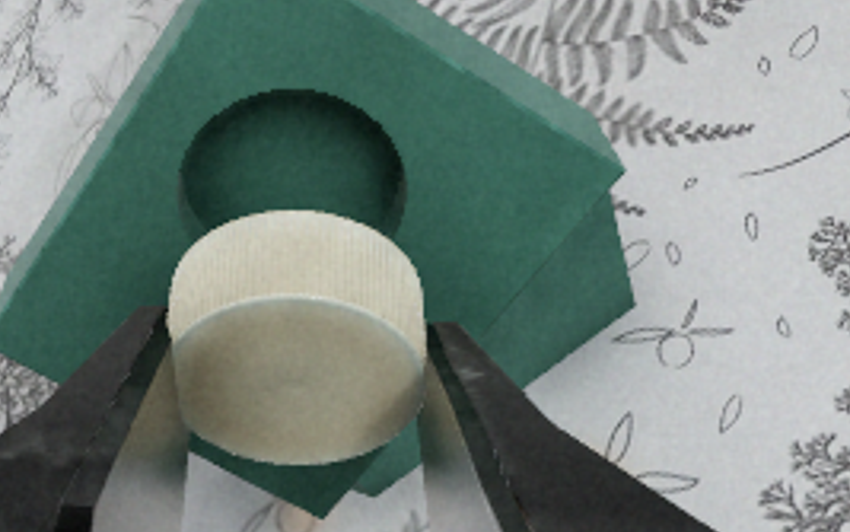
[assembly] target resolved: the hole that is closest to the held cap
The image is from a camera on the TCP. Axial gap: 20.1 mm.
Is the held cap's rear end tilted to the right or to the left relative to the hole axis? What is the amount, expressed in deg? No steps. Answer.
2° left
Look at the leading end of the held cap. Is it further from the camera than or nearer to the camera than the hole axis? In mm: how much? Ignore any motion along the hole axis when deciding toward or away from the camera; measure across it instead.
4.2 mm further
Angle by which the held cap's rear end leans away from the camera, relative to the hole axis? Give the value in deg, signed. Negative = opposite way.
15
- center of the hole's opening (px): [291, 195]
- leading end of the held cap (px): [295, 301]
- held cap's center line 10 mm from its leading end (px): [294, 365]
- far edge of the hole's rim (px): [294, 293]
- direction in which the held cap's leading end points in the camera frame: [0.05, -0.65, 0.76]
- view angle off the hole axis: 27°
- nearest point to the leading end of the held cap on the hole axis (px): [293, 272]
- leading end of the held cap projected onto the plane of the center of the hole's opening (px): [293, 222]
